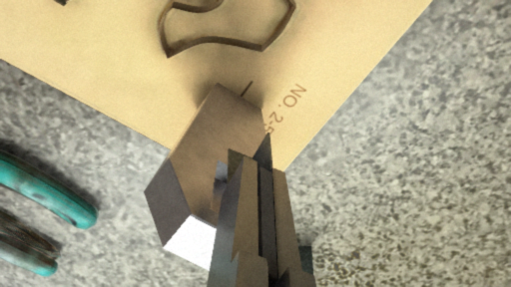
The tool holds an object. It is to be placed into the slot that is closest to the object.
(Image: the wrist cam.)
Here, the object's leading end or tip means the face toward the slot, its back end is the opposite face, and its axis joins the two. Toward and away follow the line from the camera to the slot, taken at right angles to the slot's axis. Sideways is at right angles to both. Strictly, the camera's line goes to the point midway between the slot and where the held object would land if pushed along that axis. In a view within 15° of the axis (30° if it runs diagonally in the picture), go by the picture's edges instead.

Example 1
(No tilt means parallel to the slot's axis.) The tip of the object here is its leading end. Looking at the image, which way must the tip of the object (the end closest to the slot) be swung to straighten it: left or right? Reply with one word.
left
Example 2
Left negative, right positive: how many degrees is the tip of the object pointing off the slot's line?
8°
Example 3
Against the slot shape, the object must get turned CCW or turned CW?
CW
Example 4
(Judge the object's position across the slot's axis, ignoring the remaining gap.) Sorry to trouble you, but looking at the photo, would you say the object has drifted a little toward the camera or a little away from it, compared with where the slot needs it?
toward
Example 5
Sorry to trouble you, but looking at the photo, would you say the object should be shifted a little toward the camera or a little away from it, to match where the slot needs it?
away
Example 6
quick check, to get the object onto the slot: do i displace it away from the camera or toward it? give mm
away from the camera, 6.9 mm
